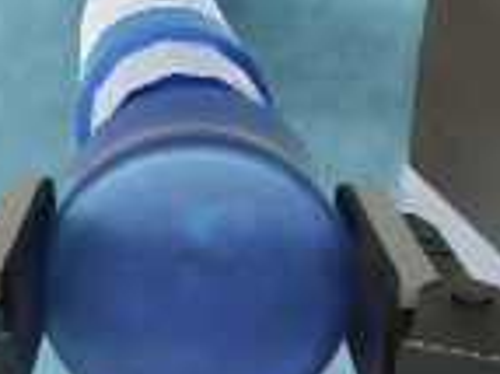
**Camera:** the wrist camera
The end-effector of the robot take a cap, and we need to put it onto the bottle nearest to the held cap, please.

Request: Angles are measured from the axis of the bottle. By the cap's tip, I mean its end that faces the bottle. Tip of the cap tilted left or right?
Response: Right

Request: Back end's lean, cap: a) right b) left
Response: b

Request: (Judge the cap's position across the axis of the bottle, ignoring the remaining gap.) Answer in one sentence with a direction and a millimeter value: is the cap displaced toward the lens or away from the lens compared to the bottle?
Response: It is displaced 3.3 mm away from the lens.
